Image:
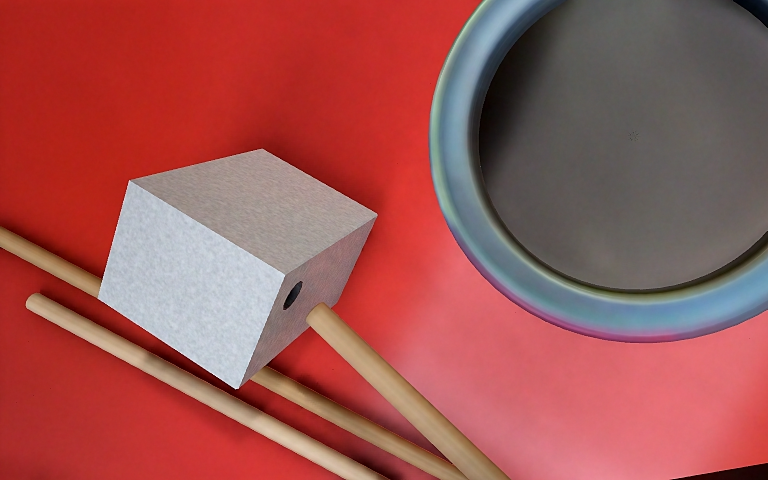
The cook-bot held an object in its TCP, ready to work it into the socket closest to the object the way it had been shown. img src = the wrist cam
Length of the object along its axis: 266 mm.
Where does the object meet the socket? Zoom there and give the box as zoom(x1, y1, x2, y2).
zoom(240, 240, 410, 410)
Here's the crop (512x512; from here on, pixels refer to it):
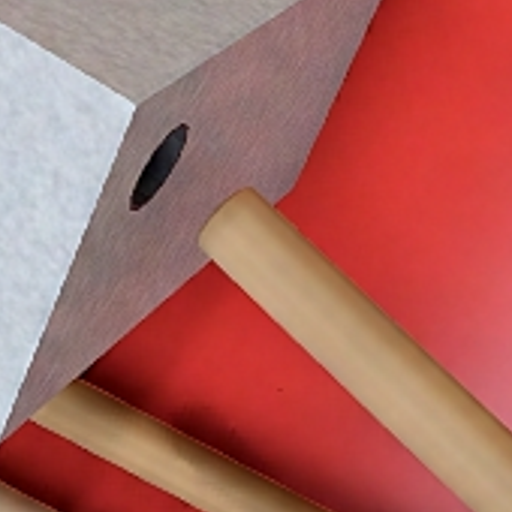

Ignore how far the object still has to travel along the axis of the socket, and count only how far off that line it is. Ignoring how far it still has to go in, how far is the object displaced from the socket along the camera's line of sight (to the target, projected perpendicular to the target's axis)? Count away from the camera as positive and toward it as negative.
+4.6 mm

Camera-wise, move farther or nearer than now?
Nearer

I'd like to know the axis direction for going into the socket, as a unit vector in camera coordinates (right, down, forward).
[-0.85, -0.49, 0.18]

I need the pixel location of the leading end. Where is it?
(223, 213)

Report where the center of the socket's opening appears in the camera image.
(159, 167)

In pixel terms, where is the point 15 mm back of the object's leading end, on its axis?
(351, 336)

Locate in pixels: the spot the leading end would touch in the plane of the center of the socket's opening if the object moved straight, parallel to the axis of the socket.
(168, 179)

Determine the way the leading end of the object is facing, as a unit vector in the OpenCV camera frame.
[-0.73, -0.64, 0.24]

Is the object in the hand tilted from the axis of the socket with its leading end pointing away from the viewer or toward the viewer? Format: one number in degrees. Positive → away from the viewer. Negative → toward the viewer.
2

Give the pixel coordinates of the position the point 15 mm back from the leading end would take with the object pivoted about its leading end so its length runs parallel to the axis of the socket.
(374, 306)
